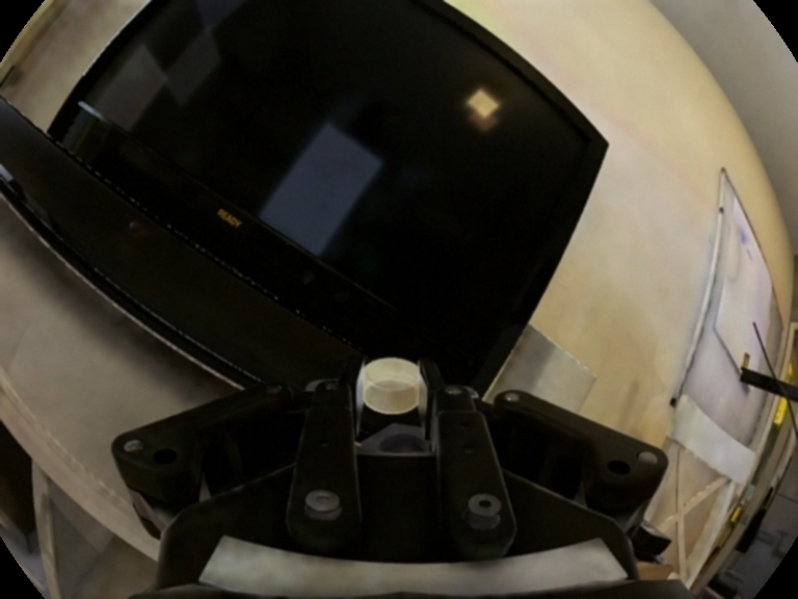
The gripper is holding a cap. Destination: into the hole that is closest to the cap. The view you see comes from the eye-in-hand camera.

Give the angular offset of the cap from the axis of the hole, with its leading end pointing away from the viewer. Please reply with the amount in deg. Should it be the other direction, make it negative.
1

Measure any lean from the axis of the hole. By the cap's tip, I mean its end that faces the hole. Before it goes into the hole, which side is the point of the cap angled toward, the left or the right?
It's angled toward the left.

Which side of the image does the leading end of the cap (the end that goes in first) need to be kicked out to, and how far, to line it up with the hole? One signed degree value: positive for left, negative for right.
-5°

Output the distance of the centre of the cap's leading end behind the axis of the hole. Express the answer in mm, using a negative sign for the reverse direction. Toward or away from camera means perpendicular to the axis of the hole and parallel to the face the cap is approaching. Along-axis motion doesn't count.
-13

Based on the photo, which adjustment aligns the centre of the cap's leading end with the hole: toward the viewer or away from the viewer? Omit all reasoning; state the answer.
away
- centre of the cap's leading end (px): (391, 395)
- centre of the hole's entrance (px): (402, 450)
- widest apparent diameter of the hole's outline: 50 px
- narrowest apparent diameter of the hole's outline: 34 px
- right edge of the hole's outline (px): (427, 447)
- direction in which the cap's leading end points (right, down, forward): [-0.04, 0.94, 0.34]
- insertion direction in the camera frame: [0.05, 0.95, 0.32]
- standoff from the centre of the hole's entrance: 50 mm
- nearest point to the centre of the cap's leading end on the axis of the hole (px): (397, 379)
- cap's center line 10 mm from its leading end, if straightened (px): (390, 377)
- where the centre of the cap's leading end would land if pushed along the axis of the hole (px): (397, 466)
